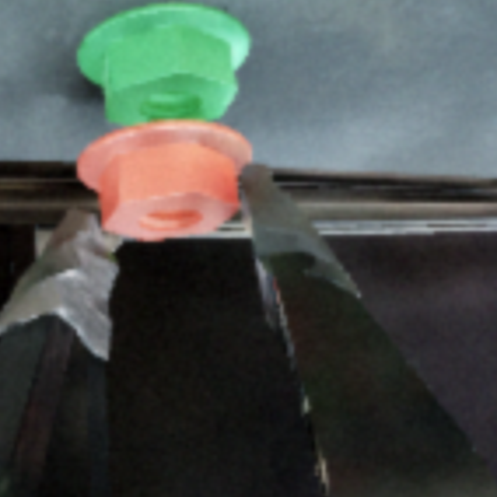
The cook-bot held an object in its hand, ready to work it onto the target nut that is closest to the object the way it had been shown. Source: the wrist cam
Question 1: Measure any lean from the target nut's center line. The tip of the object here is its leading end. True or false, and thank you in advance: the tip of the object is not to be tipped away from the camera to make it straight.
True
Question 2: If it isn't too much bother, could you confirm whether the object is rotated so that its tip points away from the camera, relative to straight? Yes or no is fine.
Yes
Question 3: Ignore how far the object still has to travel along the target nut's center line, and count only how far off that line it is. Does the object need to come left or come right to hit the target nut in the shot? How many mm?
Right, 2.2 mm
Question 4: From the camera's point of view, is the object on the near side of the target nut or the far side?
The far side.
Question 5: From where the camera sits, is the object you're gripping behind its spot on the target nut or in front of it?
Behind
